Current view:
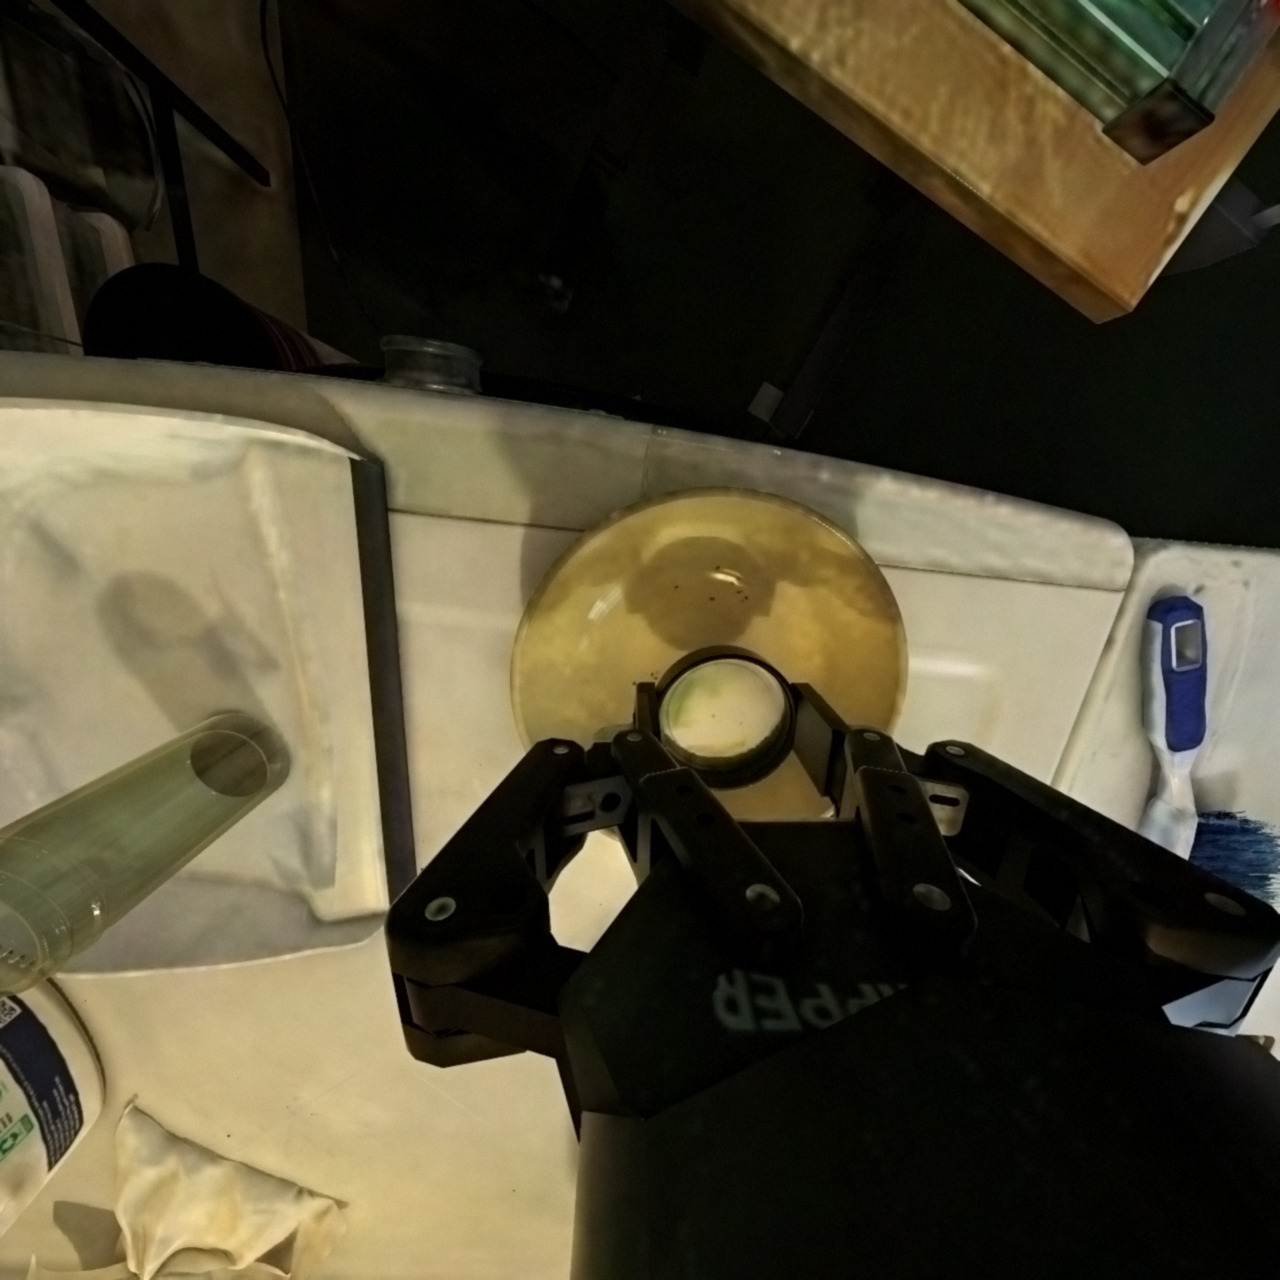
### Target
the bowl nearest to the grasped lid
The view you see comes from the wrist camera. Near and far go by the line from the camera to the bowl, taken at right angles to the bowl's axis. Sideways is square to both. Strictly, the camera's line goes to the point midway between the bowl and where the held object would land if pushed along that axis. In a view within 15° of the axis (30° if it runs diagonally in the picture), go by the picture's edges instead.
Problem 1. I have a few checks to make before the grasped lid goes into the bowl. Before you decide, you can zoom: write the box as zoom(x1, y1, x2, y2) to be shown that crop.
zoom(430, 340, 1070, 980)
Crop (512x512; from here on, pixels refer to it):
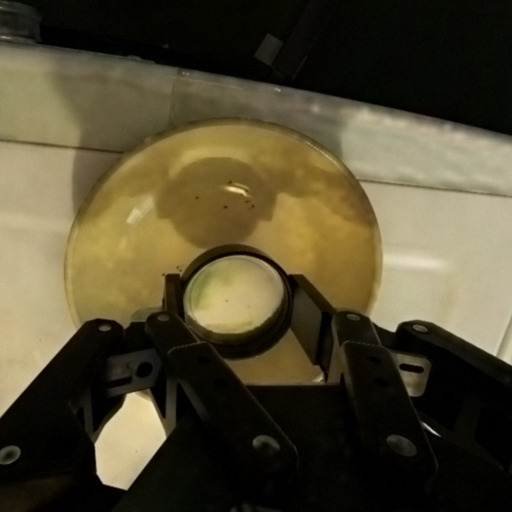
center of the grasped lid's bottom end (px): (231, 296)
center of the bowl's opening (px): (223, 283)
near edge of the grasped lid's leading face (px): (211, 247)
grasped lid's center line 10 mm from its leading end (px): (235, 306)
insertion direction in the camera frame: [-0.01, -0.27, 0.96]
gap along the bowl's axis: 2.3 mm
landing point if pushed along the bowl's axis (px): (230, 294)
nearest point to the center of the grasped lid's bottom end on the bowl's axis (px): (224, 285)
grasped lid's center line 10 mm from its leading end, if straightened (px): (235, 306)

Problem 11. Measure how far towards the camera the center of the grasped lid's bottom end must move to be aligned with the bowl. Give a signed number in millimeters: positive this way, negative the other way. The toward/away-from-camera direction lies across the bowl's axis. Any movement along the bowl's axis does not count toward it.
6.4

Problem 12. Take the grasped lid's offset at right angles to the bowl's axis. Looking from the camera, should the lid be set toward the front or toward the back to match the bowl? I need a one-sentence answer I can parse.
It should be set toward the front.

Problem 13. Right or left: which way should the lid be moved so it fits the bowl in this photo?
left
